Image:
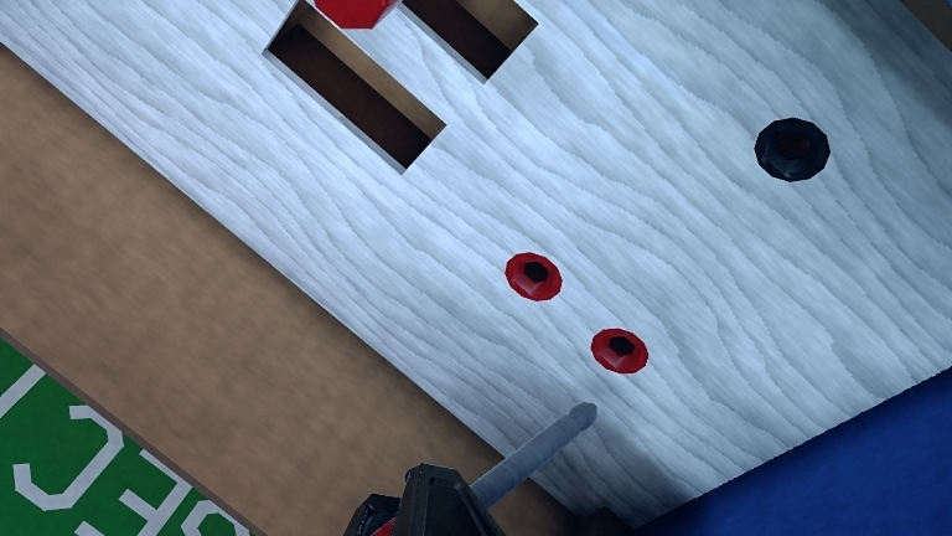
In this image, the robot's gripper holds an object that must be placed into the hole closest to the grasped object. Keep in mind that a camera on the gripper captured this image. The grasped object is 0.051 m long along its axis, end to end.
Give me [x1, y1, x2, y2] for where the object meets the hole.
[440, 196, 780, 536]
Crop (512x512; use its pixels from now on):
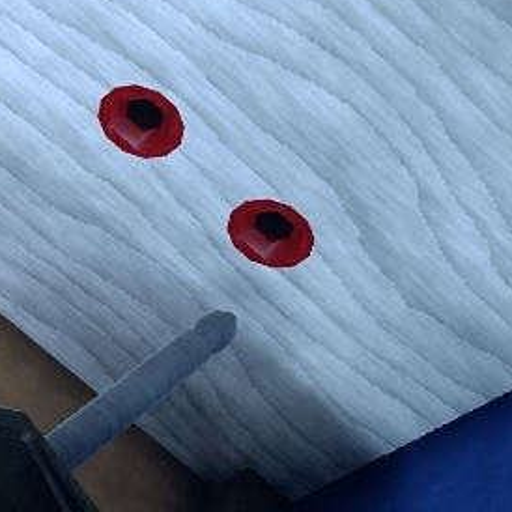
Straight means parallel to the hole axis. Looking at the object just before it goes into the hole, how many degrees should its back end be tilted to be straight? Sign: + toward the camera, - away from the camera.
-12°
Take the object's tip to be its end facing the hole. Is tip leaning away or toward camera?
away
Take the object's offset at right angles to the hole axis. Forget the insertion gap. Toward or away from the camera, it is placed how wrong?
Too much toward the camera
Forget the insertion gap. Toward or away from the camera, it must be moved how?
Away from the camera
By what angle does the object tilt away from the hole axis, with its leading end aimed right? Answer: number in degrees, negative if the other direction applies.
+18
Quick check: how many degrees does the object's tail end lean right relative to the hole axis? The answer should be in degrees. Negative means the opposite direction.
-18
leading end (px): x=231, y=318
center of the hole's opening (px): x=270, y=234
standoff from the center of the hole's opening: 15.4 mm
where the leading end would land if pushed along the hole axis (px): x=265, y=227
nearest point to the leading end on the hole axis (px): x=236, y=325
